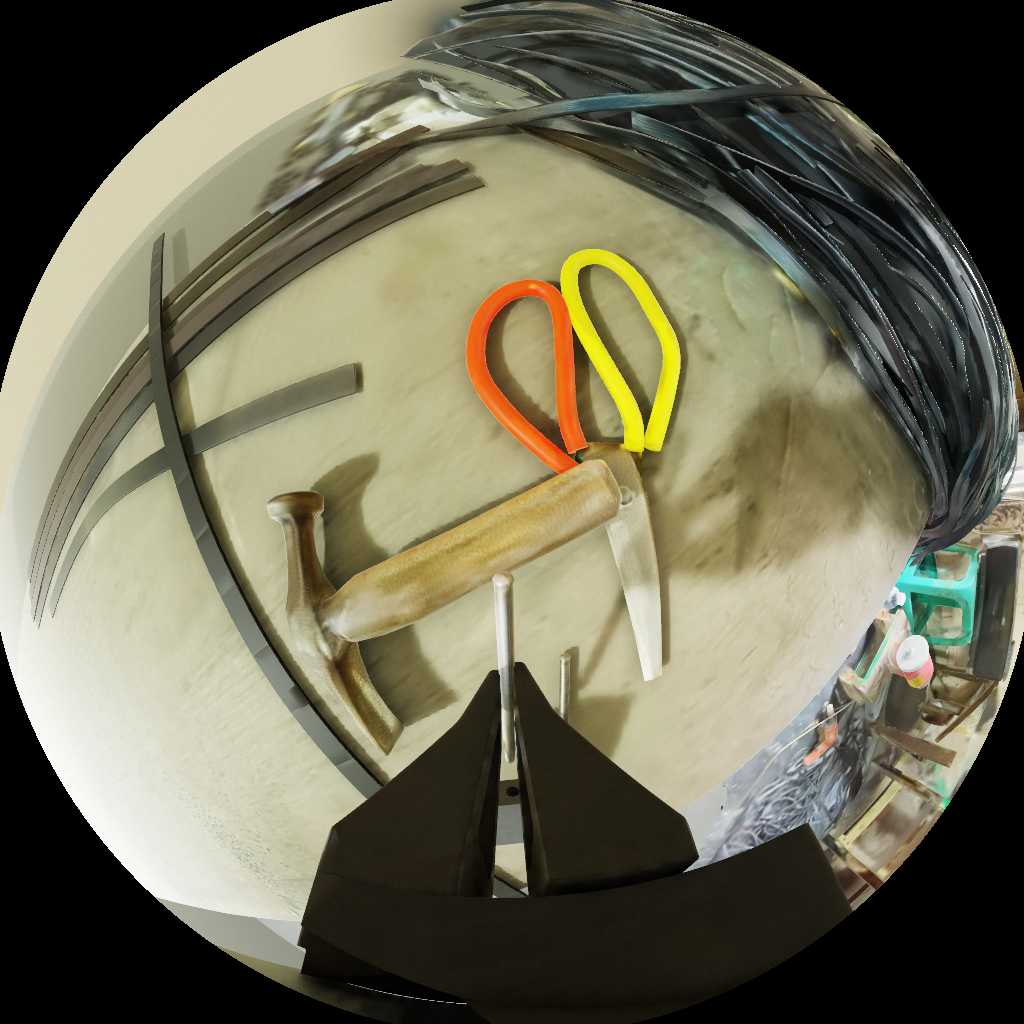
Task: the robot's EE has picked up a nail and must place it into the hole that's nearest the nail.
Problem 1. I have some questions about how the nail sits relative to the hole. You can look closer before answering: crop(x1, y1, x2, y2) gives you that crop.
crop(460, 690, 590, 820)
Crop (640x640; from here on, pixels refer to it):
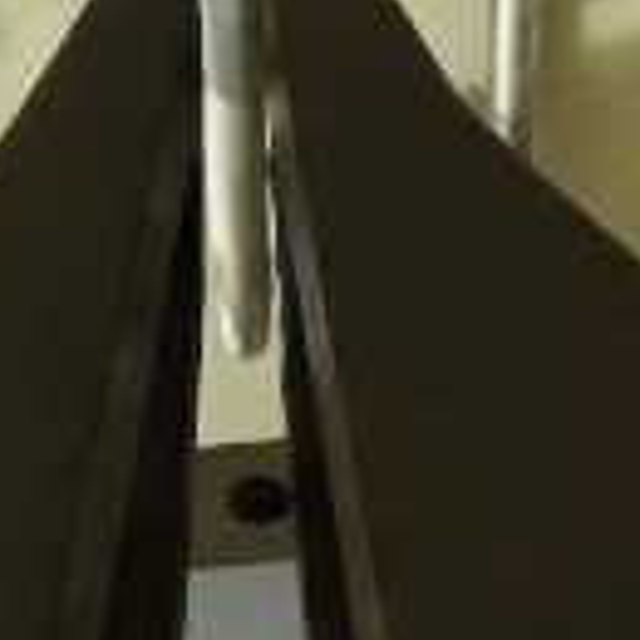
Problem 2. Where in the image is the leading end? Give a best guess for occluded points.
(248, 344)
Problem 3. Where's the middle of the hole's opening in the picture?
(259, 499)
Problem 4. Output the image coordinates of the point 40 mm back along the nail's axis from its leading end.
(237, 93)
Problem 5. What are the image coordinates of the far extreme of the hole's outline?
(258, 475)
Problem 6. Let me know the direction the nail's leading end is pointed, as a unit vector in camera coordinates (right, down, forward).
[0.02, 0.91, 0.42]
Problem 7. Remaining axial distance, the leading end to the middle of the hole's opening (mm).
10.6 mm
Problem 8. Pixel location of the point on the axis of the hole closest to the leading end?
(257, 427)
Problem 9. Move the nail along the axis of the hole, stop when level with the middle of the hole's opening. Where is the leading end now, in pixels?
(250, 418)
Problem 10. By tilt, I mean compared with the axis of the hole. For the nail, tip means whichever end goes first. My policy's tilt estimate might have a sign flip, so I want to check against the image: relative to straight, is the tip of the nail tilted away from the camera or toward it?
The tip is tilted away from the camera.
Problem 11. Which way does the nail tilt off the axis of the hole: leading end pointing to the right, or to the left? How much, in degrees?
0 deg
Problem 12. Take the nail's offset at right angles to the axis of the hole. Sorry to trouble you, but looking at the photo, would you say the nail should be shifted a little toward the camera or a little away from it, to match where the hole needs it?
toward
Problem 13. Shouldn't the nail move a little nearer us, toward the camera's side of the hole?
Yes
